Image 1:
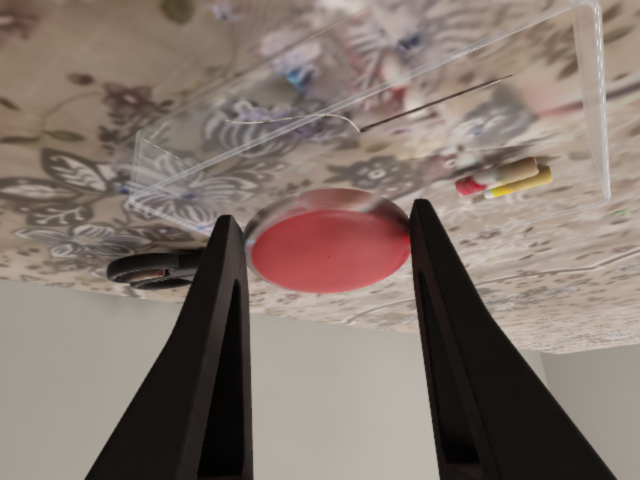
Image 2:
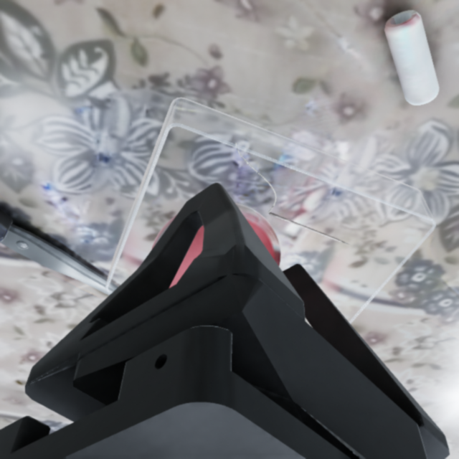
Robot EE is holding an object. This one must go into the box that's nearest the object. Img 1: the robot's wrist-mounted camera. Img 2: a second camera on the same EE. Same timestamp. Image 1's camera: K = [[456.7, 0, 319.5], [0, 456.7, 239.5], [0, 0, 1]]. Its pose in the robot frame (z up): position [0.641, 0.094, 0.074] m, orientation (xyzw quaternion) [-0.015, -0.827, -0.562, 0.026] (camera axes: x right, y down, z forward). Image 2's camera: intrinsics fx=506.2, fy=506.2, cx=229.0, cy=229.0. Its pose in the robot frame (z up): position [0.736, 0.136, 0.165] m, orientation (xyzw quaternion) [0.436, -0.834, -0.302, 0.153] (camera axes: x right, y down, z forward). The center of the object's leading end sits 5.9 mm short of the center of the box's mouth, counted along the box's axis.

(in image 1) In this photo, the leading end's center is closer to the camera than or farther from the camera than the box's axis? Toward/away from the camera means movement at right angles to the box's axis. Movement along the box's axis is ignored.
Farther

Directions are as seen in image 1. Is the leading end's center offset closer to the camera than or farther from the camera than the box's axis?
Farther

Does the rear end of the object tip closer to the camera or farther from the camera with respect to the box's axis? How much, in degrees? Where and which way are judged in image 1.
12° closer

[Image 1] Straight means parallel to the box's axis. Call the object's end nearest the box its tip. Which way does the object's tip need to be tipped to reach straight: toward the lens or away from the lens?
Toward the lens, by 12°.

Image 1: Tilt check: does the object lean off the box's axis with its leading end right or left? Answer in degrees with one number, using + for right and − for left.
-1
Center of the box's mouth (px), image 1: (385, 201)
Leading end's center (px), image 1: (327, 239)
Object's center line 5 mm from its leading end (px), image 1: (328, 254)
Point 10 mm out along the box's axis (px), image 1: (389, 236)
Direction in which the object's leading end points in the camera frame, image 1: [-0.06, -0.83, 0.55]
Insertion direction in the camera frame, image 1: [-0.06, -0.93, 0.37]
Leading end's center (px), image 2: (215, 256)
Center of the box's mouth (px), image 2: (261, 259)
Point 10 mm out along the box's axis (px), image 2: (262, 277)
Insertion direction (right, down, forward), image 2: [0.01, -0.64, 0.77]
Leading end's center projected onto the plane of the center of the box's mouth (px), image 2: (215, 245)
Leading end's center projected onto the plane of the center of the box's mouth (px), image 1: (325, 220)

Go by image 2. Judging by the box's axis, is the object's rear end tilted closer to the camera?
Yes

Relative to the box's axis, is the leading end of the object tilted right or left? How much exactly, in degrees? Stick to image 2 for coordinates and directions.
10° left

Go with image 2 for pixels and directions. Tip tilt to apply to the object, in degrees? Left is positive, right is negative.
-10°
